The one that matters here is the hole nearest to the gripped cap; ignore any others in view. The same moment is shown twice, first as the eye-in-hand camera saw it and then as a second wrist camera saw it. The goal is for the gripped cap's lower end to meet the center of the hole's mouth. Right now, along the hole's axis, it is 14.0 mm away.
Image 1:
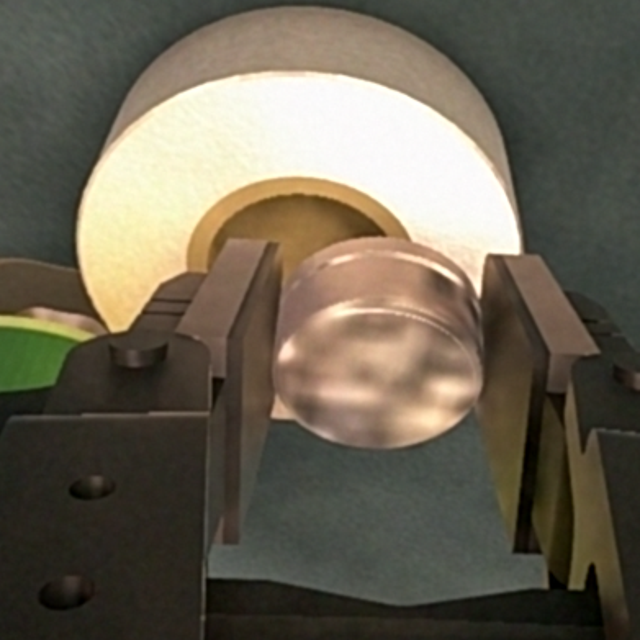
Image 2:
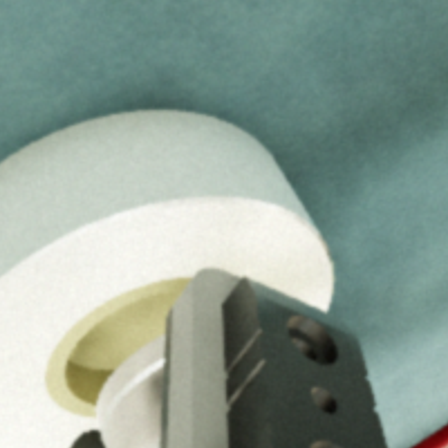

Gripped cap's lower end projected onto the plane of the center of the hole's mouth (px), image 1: [379, 254]
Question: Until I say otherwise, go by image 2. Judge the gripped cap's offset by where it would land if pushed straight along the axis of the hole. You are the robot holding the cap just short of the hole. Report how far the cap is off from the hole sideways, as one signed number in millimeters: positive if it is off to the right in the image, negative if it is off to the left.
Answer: +4.2 mm
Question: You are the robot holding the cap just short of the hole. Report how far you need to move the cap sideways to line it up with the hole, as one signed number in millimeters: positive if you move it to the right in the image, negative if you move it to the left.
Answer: -4.2 mm
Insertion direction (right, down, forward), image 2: [-0.37, -0.56, 0.74]
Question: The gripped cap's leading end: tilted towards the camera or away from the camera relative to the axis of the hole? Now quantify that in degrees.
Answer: Towards, 1°
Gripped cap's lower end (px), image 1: [379, 316]
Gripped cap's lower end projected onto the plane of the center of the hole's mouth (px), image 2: [165, 302]
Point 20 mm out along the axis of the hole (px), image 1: [293, 366]
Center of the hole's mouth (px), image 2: [153, 351]
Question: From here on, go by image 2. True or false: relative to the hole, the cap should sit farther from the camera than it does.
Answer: True
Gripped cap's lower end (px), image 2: [194, 380]
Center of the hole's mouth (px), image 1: [303, 272]
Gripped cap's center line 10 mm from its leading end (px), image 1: [378, 369]
